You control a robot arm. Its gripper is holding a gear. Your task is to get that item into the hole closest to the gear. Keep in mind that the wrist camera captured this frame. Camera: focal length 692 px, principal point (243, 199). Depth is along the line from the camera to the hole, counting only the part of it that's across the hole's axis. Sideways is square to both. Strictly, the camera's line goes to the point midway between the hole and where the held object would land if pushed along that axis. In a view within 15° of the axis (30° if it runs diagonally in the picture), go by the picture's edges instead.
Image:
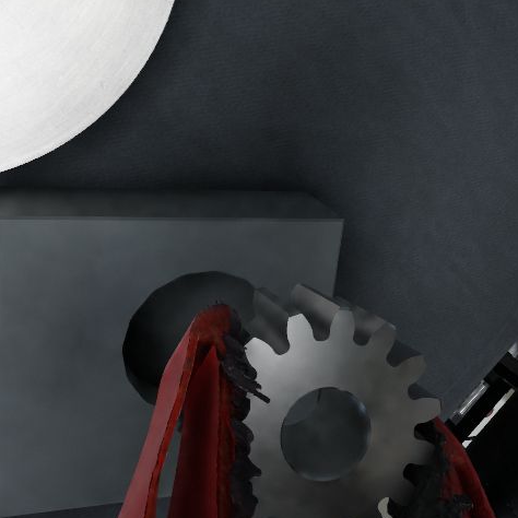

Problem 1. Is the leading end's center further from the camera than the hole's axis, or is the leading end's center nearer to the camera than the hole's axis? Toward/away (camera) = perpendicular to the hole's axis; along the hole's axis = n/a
nearer
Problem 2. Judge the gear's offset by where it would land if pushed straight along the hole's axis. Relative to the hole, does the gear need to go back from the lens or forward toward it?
Back from the lens, 14 mm.
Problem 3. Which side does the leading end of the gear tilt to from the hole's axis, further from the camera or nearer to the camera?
further
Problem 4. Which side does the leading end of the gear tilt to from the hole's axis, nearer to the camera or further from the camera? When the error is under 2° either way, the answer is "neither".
further
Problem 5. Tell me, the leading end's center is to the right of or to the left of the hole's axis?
right
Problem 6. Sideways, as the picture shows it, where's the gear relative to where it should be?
Too far right
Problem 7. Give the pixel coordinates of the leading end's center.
(285, 387)
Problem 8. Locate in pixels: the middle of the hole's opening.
(201, 344)
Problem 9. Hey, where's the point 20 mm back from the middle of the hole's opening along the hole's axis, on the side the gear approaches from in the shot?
(221, 381)
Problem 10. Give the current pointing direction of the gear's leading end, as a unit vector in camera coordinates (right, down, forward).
[-0.21, -0.04, 0.98]
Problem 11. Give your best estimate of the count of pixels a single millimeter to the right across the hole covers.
3.6
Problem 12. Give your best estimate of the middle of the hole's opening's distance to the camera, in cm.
19.7 cm
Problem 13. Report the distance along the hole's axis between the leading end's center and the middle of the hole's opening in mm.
54 mm
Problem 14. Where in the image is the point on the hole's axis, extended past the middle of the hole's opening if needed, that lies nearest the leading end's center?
(266, 465)
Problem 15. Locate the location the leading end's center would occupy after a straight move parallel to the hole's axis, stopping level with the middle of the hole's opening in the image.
(214, 284)
